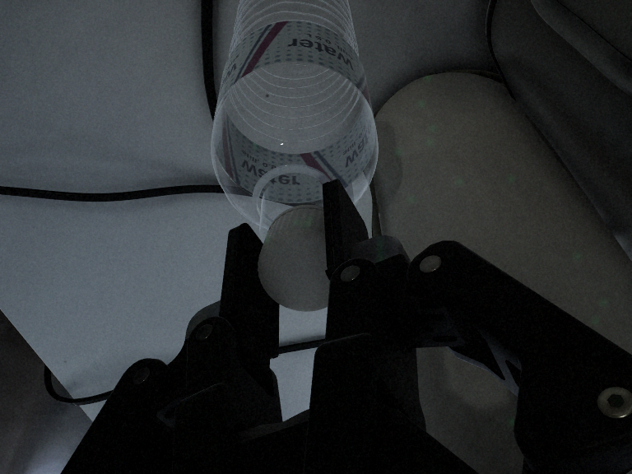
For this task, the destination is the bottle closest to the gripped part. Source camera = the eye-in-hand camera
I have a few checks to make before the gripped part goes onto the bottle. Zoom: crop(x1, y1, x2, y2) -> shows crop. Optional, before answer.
crop(250, 130, 440, 320)
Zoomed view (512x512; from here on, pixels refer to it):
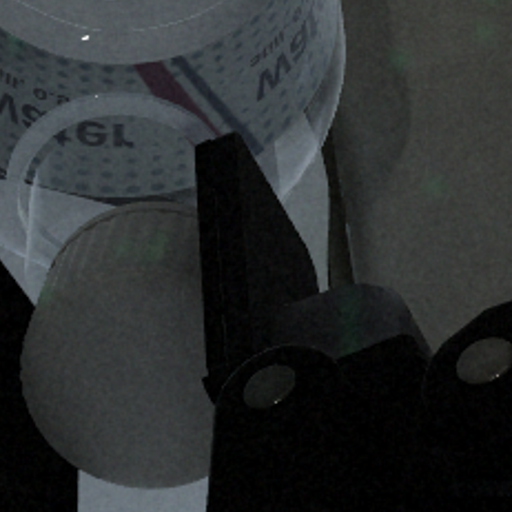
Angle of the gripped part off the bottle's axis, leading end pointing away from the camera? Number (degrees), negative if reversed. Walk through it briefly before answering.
If it were straight, the gripped part would be seen about 42° from end-on
It's seen about 26° from end-on
Its back end leans 42 - 26 = 16° towards the camera, so its leading end points away from the camera
So: 16
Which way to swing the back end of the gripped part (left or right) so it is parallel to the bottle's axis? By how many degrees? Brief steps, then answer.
Leading end at [160, 311]
10 mm back along its center line: [151, 350]
If it were straight, that would be at [162, 371]
The difference has a component of 10.4 px left
At about 9.06 px/mm, that's 10.4 / 9.06 = 1.1 mm
Its back end leans asin(1.1 / 10) = 6° that way, so its leading end points right
So: Right, 6°
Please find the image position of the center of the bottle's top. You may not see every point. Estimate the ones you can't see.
[118, 278]
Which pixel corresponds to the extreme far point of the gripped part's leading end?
[157, 416]
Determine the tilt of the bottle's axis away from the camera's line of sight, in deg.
40°
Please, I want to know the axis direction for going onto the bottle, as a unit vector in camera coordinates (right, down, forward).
[-0.03, -0.65, 0.76]
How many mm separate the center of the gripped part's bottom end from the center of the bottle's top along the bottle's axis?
5.9 mm
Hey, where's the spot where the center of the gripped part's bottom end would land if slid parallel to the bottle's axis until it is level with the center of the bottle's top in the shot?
[159, 278]
